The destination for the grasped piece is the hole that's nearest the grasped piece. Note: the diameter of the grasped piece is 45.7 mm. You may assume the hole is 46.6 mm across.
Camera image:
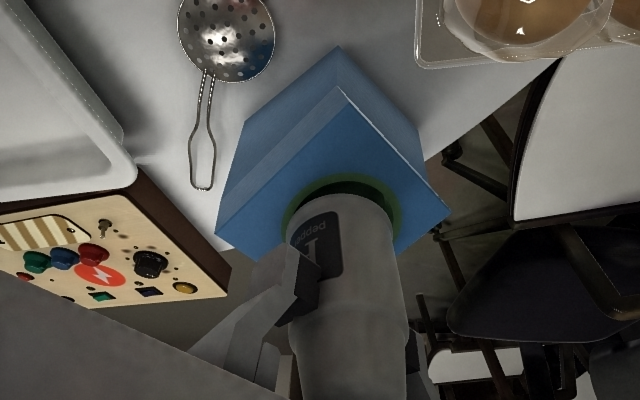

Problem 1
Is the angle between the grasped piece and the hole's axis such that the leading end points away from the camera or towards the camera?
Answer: towards
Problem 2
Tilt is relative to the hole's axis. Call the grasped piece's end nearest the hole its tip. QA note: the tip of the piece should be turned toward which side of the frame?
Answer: Left
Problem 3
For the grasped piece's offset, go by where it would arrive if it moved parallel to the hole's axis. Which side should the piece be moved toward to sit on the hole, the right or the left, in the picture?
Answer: right
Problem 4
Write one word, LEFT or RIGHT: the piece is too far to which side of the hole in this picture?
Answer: LEFT
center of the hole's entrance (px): (342, 227)
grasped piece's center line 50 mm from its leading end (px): (349, 339)
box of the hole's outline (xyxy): [290, 181, 393, 268]
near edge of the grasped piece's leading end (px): (324, 194)
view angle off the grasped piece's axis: 42 degrees
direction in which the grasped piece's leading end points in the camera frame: [-0.02, -0.59, 0.81]
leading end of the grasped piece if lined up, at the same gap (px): (344, 234)
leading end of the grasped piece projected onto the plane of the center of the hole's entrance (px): (336, 229)
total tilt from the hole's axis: 9 degrees
